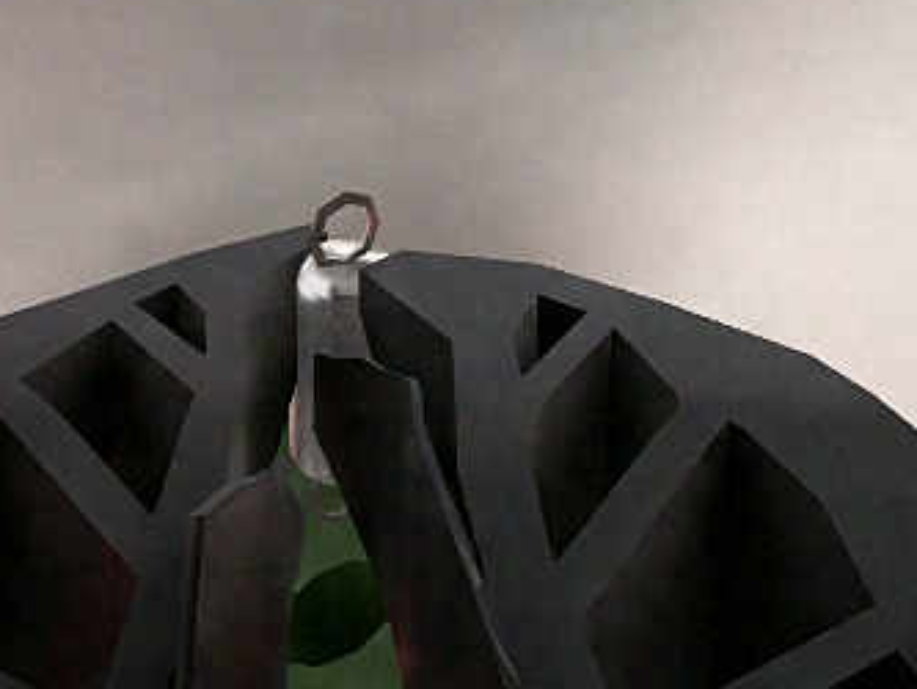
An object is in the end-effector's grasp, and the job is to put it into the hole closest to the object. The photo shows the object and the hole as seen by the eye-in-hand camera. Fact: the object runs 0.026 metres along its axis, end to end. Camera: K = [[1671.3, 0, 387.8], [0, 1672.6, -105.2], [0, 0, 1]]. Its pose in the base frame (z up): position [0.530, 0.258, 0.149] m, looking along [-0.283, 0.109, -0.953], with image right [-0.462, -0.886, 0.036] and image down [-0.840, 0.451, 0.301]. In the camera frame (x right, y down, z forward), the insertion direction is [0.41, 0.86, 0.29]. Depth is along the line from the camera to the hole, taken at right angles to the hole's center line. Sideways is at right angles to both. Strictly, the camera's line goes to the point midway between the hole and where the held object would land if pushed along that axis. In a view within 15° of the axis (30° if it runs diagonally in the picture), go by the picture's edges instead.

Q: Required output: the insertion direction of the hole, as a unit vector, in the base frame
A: [-1.00, 0.06, 0.00]

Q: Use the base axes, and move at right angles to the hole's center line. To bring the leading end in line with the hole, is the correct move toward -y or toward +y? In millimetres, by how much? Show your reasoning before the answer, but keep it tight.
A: Move to the right ≈ -3.5 mm, along [-0.05, -0.95, -0.32]
Move away from the viewer ≈ -2.7 mm, along [0.02, 0.32, -0.95]
y: -3.5 × -0.95 + -2.7 × 0.32 = 2.5 mm
Answer: 2.5 mm +y

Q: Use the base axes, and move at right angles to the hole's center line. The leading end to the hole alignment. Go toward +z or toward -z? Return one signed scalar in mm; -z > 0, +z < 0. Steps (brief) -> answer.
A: Move to the right ≈ -3.5 mm, along [-0.05, -0.95, -0.32]
Move away from the viewer ≈ -2.7 mm, along [0.02, 0.32, -0.95]
z: -3.5 × -0.32 + -2.7 × -0.95 = 3.7 mm
Answer: -3.7

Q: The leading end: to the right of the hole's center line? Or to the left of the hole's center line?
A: right

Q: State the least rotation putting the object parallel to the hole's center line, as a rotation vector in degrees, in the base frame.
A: [0, -1, 25]

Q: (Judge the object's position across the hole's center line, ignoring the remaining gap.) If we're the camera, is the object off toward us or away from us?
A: away from us

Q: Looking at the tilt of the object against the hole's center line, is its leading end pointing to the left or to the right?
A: left

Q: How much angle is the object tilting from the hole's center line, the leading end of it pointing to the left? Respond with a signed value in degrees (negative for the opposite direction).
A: 24
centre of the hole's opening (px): [335, 611]
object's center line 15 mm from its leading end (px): [343, 339]
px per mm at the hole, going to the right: 14.4
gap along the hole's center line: 4.0 mm
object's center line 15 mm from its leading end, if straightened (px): [252, 360]
